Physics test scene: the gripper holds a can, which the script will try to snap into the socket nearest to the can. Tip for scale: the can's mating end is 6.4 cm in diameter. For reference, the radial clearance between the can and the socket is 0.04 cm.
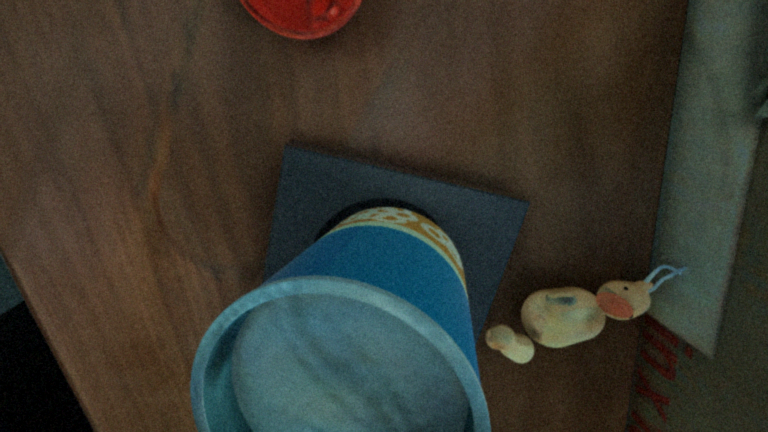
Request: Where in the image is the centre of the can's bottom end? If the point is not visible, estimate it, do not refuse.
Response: [388, 279]
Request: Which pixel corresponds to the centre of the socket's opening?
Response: [380, 266]
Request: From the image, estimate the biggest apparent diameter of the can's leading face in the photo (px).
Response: 149
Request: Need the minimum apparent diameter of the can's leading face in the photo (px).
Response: 137
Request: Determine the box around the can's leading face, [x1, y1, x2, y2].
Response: [317, 206, 464, 346]
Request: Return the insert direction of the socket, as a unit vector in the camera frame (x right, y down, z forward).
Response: [-0.10, -0.31, 0.95]
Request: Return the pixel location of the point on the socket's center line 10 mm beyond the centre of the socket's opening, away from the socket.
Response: [383, 277]
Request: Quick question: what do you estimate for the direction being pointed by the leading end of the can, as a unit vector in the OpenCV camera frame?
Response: [0.17, -0.21, 0.96]
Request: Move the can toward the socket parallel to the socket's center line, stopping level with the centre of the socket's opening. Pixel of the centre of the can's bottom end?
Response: [385, 269]
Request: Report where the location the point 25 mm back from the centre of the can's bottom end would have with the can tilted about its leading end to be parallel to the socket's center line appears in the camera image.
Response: [396, 313]
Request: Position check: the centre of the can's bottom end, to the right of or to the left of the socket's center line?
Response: Right
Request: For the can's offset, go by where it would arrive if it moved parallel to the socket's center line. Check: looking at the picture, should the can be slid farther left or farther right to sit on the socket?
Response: Farther left
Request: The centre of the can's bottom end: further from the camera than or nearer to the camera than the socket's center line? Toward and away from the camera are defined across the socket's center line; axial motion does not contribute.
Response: Further
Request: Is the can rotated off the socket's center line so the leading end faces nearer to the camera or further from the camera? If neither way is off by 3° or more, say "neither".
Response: Further
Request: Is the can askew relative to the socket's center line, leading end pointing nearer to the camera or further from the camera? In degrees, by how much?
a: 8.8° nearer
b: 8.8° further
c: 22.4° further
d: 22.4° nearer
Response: b
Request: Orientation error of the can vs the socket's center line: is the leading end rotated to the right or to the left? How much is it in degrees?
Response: 14.2° right
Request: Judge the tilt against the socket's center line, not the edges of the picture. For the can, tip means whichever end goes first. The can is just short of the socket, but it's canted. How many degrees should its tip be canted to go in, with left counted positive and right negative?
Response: +14.2°
